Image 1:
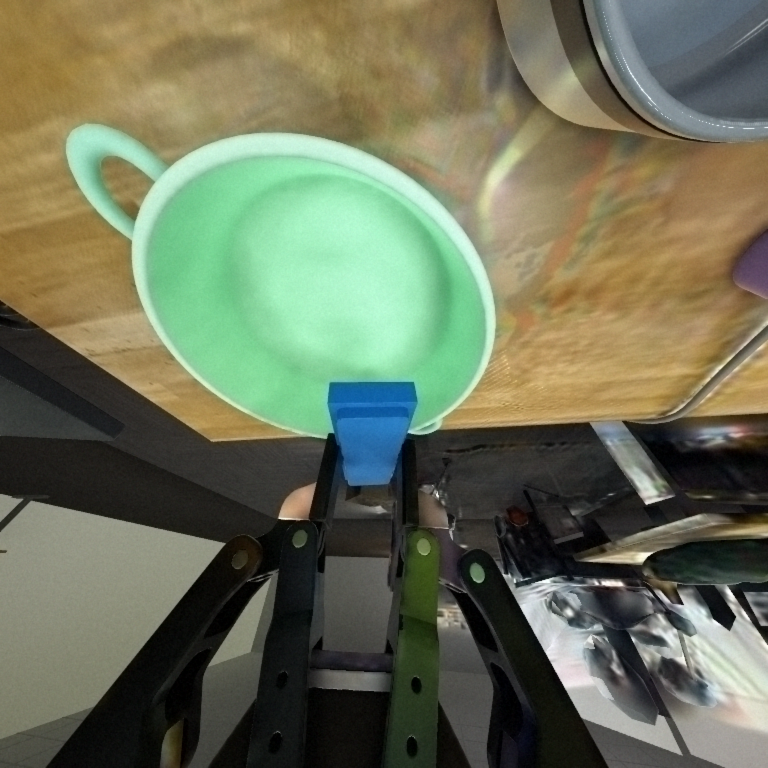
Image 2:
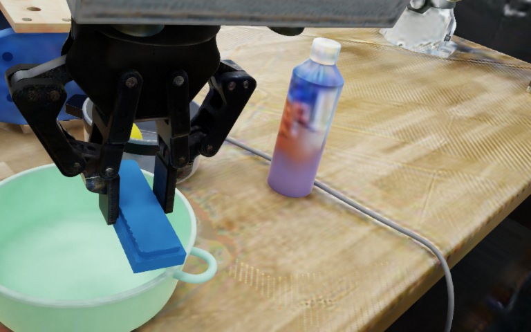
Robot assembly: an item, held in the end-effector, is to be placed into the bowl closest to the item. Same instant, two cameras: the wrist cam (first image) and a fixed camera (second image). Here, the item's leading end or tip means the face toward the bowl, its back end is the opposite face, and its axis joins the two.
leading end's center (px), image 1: (369, 436)
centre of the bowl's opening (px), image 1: (328, 365)
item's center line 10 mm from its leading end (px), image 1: (370, 454)
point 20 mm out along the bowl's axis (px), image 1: (319, 397)
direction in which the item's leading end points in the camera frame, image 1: [-0.06, -0.79, 0.61]
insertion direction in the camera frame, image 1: [0.04, -0.74, 0.67]
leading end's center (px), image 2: (134, 216)
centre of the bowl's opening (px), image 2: (86, 218)
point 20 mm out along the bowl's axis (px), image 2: (86, 196)
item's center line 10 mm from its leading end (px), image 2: (136, 205)
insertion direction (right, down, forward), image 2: [-0.19, 0.84, 0.51]
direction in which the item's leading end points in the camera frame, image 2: [-0.31, 0.81, 0.50]
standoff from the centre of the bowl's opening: 20 mm
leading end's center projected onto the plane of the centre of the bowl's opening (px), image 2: (132, 239)
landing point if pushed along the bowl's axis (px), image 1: (372, 405)
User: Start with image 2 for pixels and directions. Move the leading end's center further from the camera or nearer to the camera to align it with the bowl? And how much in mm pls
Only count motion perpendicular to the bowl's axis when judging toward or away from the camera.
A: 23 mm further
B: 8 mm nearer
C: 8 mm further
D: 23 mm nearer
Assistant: A
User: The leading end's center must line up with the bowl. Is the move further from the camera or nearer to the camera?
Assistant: further
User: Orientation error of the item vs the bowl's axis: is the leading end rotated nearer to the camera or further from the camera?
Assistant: further
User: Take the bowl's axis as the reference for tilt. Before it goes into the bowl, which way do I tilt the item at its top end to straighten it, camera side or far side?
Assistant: Far side
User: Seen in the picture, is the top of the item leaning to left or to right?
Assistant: right
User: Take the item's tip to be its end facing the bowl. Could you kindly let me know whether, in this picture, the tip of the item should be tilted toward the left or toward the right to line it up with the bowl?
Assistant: The tip should be tilted toward the right.
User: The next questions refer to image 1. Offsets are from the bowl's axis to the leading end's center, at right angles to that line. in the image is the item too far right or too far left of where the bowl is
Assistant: too far right
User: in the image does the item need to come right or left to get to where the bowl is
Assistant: left
